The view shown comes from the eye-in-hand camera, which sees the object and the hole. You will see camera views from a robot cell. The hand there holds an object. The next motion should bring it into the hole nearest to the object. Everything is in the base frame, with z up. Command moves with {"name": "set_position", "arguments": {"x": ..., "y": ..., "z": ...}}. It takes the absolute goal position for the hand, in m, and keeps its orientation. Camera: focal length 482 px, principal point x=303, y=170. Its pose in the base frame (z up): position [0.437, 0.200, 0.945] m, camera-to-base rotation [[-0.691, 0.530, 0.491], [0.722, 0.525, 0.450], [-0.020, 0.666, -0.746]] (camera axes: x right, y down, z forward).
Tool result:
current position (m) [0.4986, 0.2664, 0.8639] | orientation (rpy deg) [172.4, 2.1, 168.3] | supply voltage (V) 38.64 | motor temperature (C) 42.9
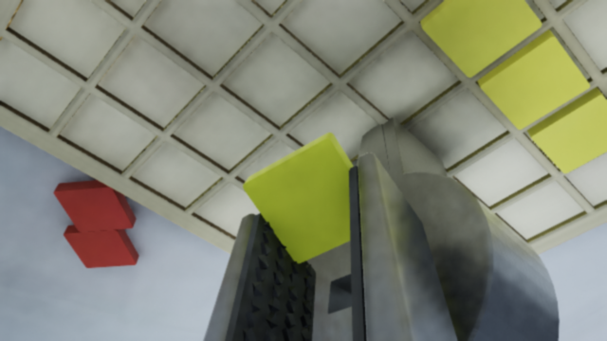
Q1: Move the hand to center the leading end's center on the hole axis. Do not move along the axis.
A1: {"name": "set_position", "arguments": {"x": 0.5040, "y": 0.2664, "z": 0.8650}}

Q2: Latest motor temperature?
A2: 42.9 C
